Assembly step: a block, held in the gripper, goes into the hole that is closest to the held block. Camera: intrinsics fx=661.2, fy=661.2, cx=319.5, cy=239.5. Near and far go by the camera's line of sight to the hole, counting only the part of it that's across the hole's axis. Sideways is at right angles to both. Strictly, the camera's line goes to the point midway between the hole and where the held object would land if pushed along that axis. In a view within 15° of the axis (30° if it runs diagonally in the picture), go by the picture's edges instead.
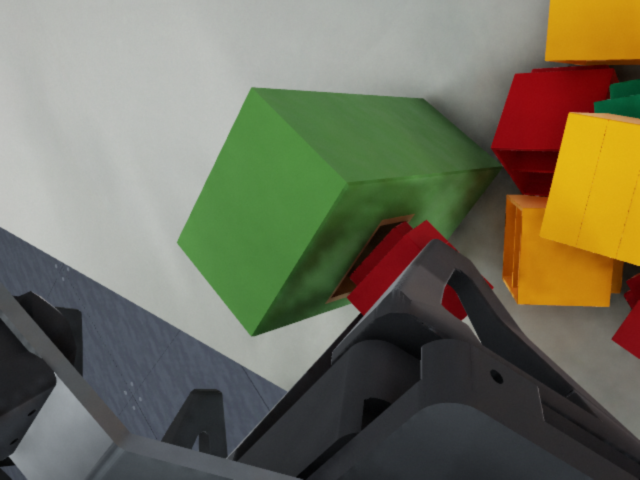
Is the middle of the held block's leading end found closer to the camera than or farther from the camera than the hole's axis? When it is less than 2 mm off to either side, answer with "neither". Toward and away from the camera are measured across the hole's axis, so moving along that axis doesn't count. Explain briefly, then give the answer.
Leading end at x=376, y=248, hole at x=369, y=259
Gap along the axis ≈ 2.9 mm
Pushed straight in, it lands at x=370, y=242
Its miss has a component of 11.7 px closer to the camera
Scale that way ≈ 1.07 px/mm
Offset = 11.7 / 1.07 = 10.9 mm
Final answer: closer
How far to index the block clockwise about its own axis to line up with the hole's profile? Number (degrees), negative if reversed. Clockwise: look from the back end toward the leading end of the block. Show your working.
Across its leading end, its midline runs from x=354, y=272 to x=399, y=223
Matched to the hole, that would run from x=353, y=273 to x=400, y=222
So it's rolled about 2° counterclockwise
Final answer: 2
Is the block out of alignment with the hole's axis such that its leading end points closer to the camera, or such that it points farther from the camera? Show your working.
Leading end at x=376, y=248
10 mm back along its center line: x=398, y=272
If it were straight, that would be at x=397, y=271
The difference has a component of 2.3 px farther from the camera
At about 0.96 px/mm, that's 2.3 / 0.96 = 2.4 mm
Its back end leans asin(2.4 / 10) = 14° that way, so its leading end points closer to the camera
Final answer: closer
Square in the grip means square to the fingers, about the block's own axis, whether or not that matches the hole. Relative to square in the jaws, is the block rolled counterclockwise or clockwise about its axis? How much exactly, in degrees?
counterclockwise, 4°
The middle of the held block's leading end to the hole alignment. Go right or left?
left
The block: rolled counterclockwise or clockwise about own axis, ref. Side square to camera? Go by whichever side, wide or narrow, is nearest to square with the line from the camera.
counterclockwise
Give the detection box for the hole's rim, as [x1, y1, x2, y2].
[330, 220, 408, 298]
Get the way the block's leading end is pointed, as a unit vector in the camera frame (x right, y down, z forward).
[-0.68, -0.71, 0.17]
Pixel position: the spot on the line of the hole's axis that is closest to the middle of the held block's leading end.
x=375, y=265
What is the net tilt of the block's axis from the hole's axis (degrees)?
14°
